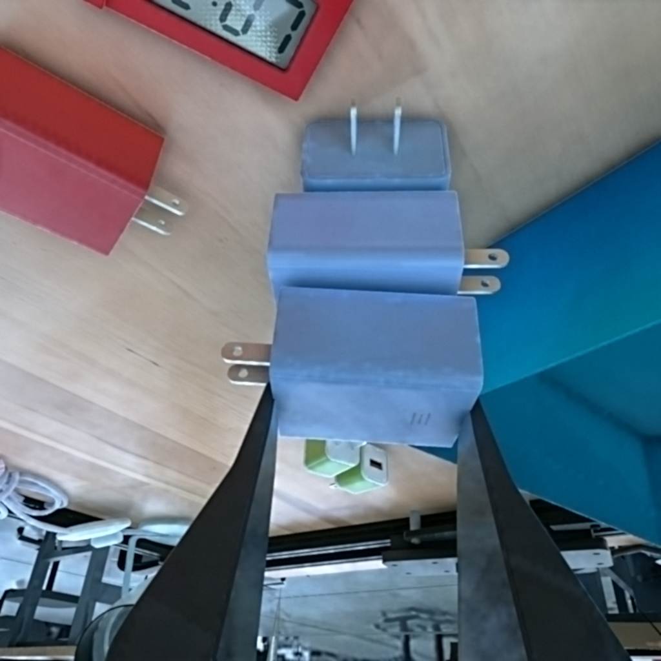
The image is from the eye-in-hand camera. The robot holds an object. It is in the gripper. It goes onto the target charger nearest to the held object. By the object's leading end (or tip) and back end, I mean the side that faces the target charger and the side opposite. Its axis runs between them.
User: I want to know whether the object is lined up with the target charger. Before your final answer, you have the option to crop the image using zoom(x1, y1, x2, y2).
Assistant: zoom(220, 200, 610, 590)
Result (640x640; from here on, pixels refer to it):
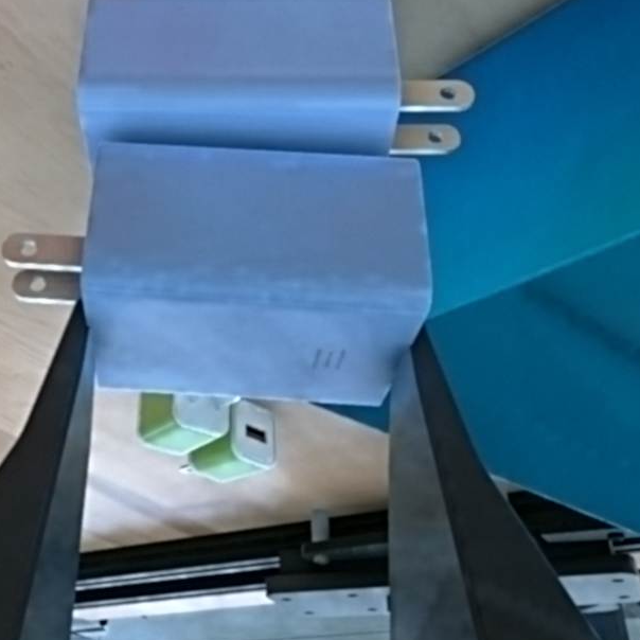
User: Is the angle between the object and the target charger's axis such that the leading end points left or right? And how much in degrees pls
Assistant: 1° right
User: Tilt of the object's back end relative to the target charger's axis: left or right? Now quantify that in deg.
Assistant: 1° left
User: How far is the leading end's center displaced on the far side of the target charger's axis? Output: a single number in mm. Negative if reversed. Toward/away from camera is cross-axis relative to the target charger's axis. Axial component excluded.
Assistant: 7.4
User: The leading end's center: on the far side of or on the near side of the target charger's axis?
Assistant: Far side
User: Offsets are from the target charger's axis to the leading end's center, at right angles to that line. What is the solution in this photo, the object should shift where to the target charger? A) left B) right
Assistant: A
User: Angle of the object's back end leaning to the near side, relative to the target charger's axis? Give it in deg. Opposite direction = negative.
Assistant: -1
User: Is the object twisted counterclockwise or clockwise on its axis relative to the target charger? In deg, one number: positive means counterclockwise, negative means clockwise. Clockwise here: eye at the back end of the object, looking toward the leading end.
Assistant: -4
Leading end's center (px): [248, 214]
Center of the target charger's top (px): [236, 178]
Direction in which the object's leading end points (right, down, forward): [0.06, -0.83, 0.55]
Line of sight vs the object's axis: 56°
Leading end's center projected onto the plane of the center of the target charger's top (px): [248, 201]
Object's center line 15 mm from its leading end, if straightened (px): [248, 283]
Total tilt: 1°
